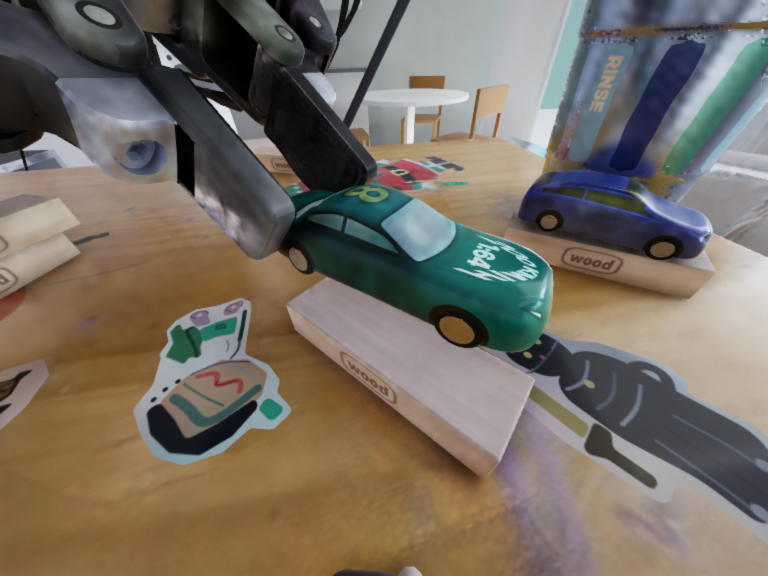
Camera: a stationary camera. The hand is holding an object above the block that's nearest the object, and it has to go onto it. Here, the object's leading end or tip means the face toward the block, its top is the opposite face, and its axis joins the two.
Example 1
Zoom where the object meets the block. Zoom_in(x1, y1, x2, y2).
zoom_in(160, 110, 580, 530)
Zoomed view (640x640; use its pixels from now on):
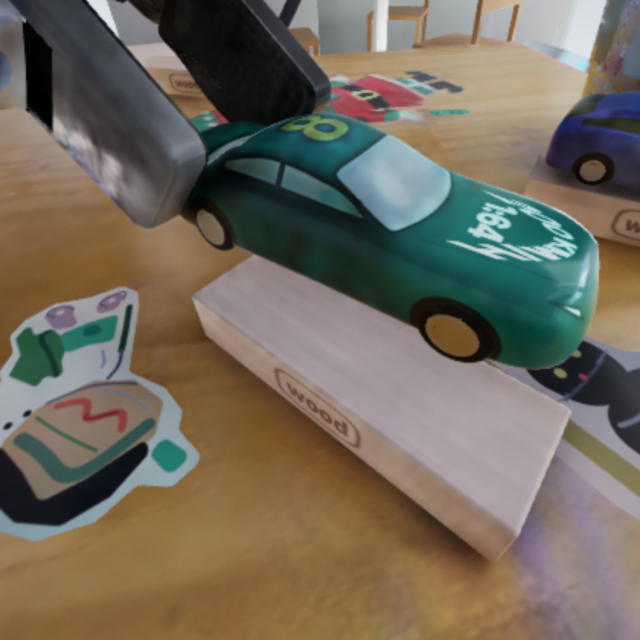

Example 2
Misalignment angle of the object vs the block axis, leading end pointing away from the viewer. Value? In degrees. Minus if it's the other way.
-1.9

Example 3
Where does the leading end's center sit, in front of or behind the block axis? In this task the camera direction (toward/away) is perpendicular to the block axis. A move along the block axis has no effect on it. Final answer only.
Behind

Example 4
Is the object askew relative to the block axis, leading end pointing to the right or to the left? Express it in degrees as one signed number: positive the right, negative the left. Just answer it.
-1.4

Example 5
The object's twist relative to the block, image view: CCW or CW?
CCW

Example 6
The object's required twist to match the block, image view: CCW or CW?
CW
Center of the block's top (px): [354, 343]
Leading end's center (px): [352, 252]
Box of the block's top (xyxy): [187, 241, 574, 540]
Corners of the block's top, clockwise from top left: [187, 294], [269, 241], [574, 407], [518, 540]
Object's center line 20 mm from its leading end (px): [356, 143]
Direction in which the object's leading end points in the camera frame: [0.00, 0.77, 0.64]
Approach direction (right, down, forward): [0.02, 0.75, 0.66]
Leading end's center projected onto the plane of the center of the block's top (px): [353, 322]
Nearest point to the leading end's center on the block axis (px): [354, 273]
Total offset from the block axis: 5.5 mm
